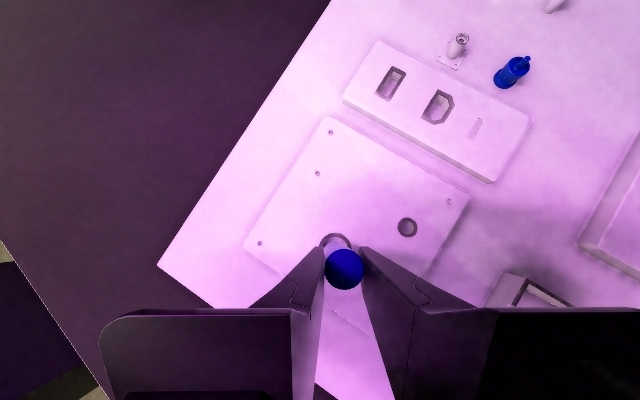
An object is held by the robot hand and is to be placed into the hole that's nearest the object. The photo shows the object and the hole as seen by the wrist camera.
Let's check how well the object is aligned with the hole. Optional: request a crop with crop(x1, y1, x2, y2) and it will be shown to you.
crop(280, 200, 380, 300)
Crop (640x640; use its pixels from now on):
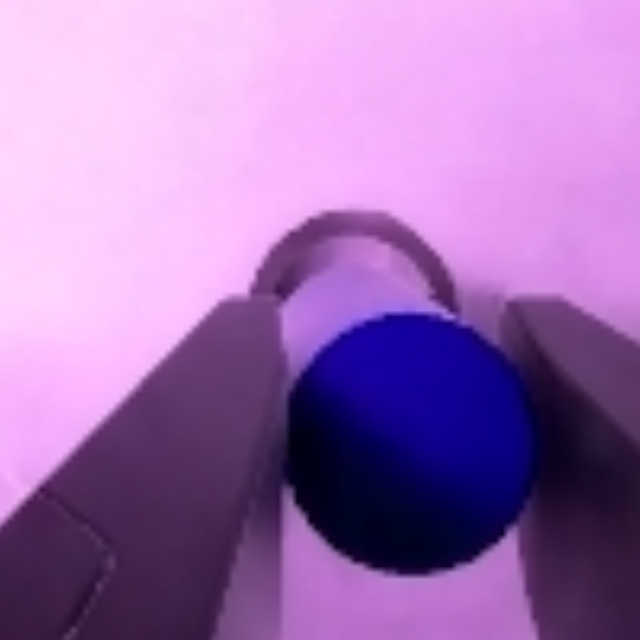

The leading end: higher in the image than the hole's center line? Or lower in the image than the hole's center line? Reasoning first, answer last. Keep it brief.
Leading end at (356, 350), hole at (352, 319)
Gap along the axis ≈ 13.1 mm
Pushed straight in, it lands at (358, 335)
Its miss has a component of 15.6 px down in the image
Scale that way ≈ 9.92 px/mm
Offset = 15.6 / 9.92 = 1.6 mm
Final answer: lower

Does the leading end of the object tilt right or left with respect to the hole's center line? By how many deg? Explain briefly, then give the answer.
Leading end at (356, 350)
30 mm back along its center line: (384, 398)
If it were straight, that would be at (350, 400)
The difference has a component of 34.5 px right
At about 13.46 px/mm, that's 34.5 / 13.46 = 2.6 mm
Its tail end leans asin(2.6 / 30) = 5° that way, so its leading end points left
Final answer: 5° left

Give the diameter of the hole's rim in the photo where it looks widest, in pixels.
170

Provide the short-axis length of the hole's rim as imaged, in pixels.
163

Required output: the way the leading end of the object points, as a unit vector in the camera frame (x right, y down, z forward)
[-0.01, 0.11, 0.99]

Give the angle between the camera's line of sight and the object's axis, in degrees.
8
